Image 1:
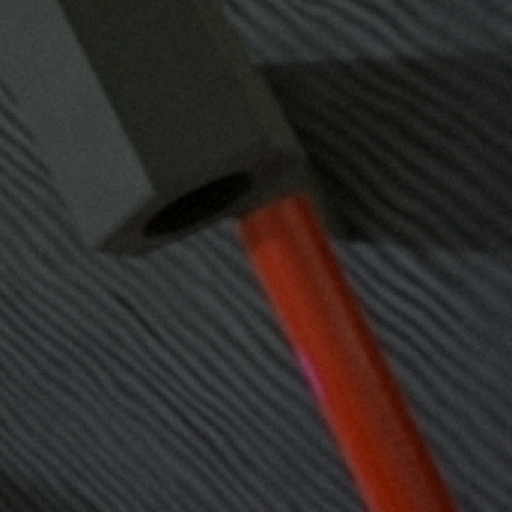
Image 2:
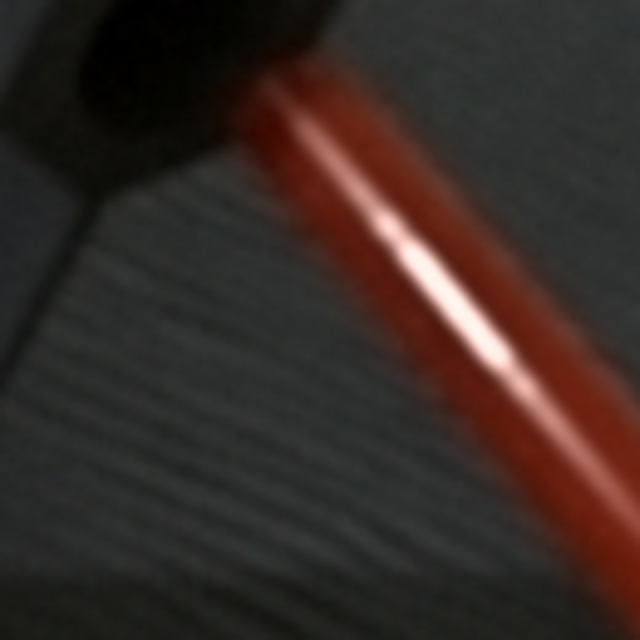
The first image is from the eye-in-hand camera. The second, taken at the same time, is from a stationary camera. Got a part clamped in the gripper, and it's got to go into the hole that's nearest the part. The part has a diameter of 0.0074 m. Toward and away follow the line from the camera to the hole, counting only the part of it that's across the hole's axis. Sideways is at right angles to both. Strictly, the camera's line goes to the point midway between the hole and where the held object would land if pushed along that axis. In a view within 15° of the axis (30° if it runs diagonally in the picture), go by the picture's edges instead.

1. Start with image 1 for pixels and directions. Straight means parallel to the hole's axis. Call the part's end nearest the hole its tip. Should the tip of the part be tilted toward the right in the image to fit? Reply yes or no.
no
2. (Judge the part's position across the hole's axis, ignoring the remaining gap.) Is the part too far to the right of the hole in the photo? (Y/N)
Y
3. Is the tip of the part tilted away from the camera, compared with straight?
No
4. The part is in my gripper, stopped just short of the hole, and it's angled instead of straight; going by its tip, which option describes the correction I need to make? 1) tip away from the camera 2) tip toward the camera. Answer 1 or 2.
1
